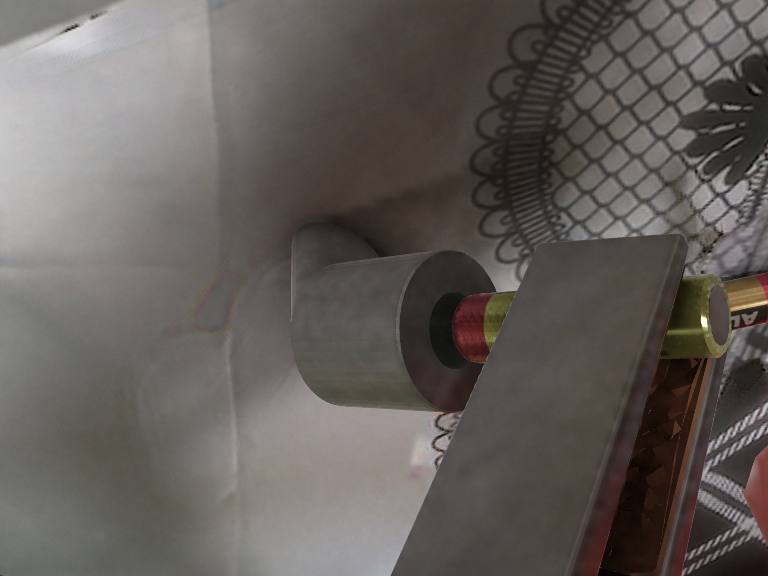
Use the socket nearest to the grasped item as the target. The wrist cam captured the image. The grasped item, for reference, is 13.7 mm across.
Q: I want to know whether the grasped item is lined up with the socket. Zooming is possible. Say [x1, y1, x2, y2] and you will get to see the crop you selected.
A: [350, 230, 540, 420]
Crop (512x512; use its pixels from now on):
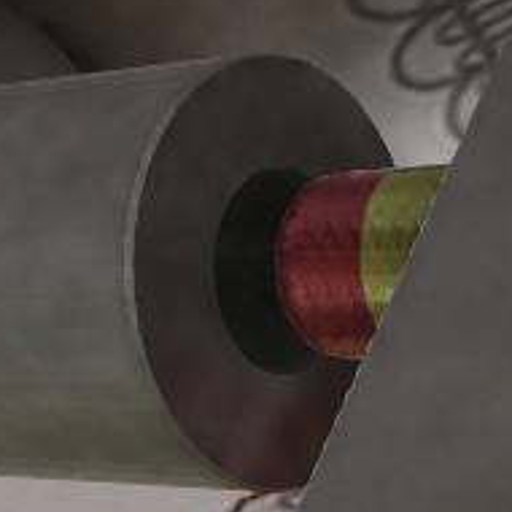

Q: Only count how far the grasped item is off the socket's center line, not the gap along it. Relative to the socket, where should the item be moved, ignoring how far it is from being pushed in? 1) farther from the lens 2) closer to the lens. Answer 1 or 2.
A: 1

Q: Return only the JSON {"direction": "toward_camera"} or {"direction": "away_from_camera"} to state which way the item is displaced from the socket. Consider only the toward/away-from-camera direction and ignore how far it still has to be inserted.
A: {"direction": "toward_camera"}

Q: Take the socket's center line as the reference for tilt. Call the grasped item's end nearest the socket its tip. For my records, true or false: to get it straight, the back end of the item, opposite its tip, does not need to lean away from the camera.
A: True

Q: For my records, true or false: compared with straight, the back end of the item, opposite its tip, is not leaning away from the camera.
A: False

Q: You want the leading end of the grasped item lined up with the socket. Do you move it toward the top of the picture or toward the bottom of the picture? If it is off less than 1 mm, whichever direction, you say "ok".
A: ok
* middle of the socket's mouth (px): [284, 270]
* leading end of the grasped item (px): [305, 267]
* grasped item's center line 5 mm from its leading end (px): [362, 264]
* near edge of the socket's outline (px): [213, 273]
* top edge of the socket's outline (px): [280, 166]
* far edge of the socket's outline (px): [350, 268]
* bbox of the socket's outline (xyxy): [213, 166, 350, 375]
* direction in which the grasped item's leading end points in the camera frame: [-0.77, 0.08, 0.63]
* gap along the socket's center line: 6.8 mm
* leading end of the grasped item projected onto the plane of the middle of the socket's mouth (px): [238, 270]
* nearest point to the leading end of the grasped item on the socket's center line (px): [351, 268]
